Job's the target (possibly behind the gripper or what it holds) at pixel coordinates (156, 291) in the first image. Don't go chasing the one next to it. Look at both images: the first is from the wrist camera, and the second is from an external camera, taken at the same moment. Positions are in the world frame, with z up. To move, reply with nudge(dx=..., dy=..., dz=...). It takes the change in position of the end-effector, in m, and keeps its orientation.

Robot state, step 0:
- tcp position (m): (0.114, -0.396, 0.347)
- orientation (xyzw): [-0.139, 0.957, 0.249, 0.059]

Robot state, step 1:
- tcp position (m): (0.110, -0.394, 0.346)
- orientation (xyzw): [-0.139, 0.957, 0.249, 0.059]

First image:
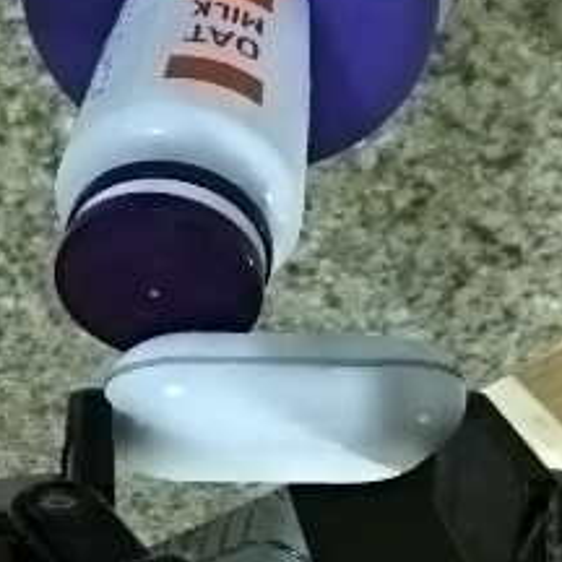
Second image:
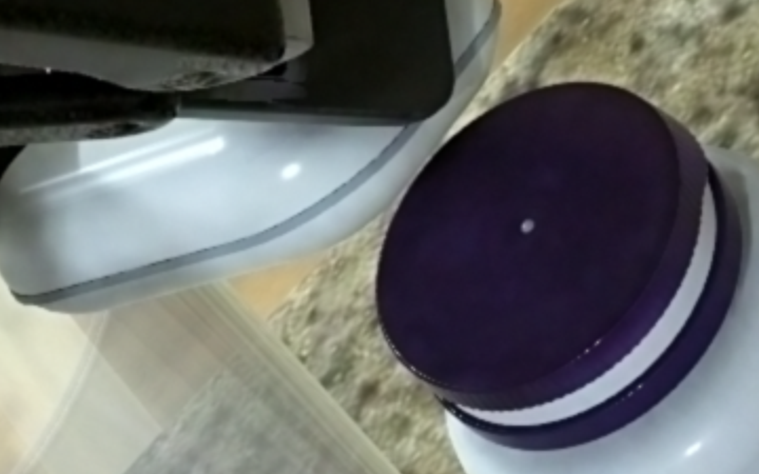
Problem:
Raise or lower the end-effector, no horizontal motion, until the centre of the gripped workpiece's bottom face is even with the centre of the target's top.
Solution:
nudge(dx=0.000, dy=0.000, dz=-0.012)
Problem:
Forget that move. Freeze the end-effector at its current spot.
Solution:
nudge(dx=0.000, dy=0.000, dz=0.000)
